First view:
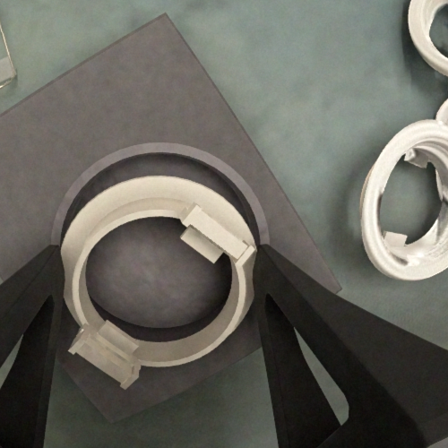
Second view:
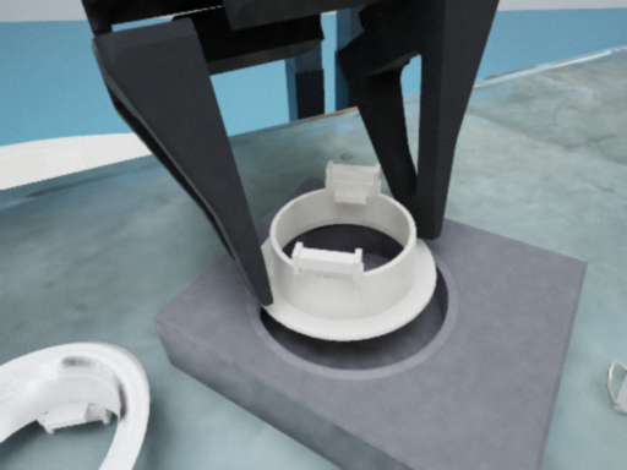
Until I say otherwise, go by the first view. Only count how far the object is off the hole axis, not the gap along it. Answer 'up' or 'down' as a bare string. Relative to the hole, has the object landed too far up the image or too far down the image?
down
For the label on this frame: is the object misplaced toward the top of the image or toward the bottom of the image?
Bottom
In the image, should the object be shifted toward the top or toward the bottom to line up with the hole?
Toward the top
